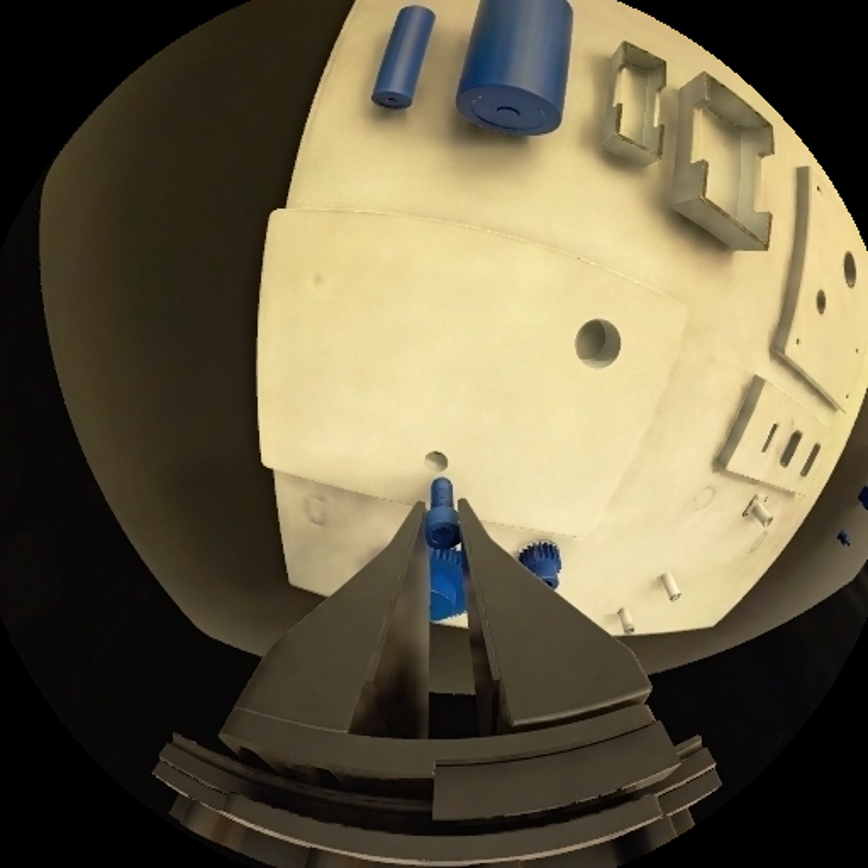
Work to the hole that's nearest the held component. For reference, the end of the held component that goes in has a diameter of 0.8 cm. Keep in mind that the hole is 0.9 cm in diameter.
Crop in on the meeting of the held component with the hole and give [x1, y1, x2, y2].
[370, 410, 540, 580]
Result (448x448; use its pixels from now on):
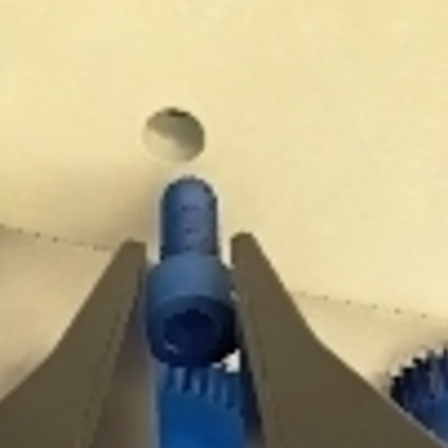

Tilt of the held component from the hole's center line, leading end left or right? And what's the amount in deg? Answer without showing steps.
6 degrees left

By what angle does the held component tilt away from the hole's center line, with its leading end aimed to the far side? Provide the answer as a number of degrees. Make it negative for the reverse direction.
2

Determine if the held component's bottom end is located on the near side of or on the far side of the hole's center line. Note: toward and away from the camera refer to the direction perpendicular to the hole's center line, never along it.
Far side

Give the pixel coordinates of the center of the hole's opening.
(173, 137)

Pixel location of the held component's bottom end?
(189, 199)

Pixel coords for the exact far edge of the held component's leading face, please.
(185, 222)

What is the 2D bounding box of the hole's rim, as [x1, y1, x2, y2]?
[142, 109, 204, 164]

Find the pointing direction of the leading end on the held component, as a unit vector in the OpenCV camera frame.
[0.01, -0.43, 0.90]

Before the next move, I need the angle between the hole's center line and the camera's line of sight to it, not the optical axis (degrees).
32

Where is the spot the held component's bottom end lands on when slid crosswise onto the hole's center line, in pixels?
(171, 147)

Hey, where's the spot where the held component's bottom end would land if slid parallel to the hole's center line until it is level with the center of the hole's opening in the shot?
(190, 189)
